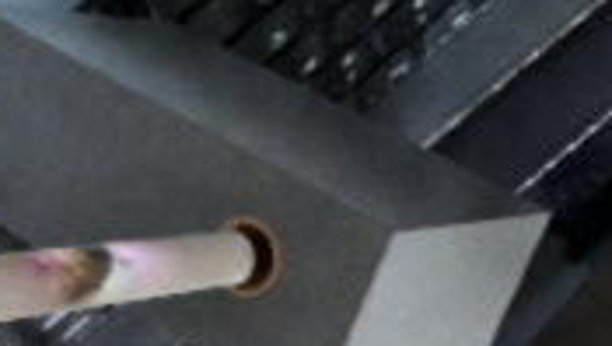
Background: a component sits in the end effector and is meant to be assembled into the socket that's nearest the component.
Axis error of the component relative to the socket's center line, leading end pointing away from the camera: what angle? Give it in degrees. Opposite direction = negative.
1

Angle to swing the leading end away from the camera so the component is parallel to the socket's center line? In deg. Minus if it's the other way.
-1

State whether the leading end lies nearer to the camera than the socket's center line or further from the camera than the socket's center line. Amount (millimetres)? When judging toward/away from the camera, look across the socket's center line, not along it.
5.7 mm nearer
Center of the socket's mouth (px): (244, 257)
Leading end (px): (235, 256)
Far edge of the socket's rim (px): (215, 260)
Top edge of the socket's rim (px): (239, 223)
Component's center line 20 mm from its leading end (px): (146, 268)
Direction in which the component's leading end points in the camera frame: [0.55, -0.04, 0.83]
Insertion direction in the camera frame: [0.57, -0.04, 0.82]
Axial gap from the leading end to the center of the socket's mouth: 12.1 mm
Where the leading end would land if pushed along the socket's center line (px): (282, 250)
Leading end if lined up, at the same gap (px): (195, 263)
